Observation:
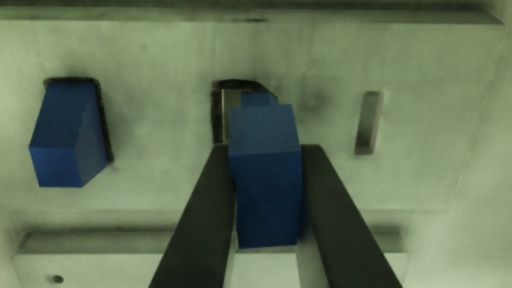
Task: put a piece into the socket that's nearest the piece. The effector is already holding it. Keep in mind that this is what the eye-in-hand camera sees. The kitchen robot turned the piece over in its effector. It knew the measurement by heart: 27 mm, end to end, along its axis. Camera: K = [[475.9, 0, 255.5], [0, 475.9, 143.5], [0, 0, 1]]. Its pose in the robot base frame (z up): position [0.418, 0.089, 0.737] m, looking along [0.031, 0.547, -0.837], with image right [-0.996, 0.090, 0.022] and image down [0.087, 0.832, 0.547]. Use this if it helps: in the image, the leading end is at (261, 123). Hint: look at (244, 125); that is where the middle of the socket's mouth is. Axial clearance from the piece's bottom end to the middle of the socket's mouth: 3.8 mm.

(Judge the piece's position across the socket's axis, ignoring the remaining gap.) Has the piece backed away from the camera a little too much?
No
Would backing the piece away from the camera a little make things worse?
No
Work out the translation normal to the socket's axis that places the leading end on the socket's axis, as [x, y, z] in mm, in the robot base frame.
[4.1, 2.2, 0.0]
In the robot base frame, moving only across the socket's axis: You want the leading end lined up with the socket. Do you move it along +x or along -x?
+x
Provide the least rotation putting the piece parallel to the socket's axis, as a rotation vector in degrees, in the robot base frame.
[0, 1, 0]
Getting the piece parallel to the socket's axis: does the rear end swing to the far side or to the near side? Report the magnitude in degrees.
0°
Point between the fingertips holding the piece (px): (258, 157)
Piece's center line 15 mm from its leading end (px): (264, 163)
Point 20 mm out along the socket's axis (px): (244, 178)
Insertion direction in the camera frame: [-0.02, -0.55, 0.84]
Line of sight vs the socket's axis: 31°
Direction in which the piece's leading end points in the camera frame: [-0.03, -0.55, 0.84]
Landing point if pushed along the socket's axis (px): (260, 115)
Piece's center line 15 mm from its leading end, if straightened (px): (263, 163)
